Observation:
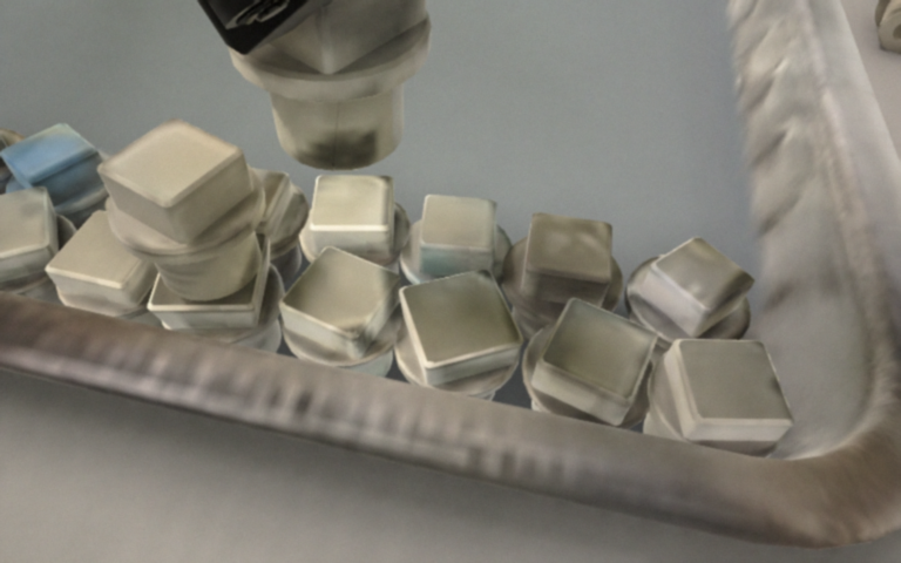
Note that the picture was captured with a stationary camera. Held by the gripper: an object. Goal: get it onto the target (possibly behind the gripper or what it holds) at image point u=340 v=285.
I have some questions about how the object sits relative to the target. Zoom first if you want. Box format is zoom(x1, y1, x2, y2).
zoom(50, 0, 600, 550)
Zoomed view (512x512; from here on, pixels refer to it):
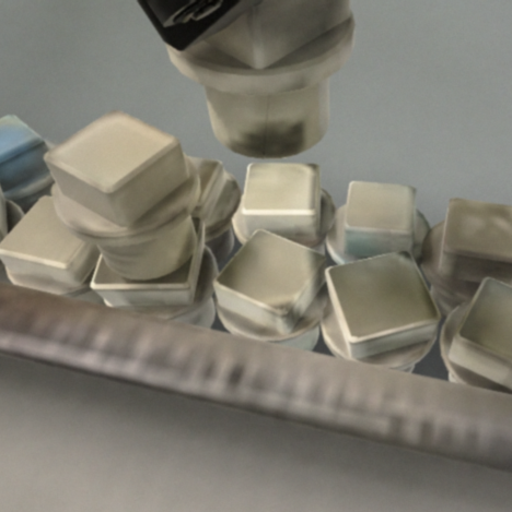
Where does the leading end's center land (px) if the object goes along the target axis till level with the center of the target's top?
(288, 262)
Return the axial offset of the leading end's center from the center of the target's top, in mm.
37 mm
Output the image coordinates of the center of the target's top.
(270, 265)
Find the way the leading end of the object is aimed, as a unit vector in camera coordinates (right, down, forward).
[-0.05, 0.62, 0.78]
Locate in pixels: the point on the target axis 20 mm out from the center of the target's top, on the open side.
(259, 199)
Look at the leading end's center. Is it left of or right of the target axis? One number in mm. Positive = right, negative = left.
4
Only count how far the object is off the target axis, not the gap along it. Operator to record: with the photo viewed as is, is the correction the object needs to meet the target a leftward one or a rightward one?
Leftward
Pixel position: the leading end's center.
(272, 124)
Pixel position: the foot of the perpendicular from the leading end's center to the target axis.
(248, 127)
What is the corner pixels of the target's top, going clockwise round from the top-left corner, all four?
(257, 224), (327, 252), (284, 312), (209, 279)
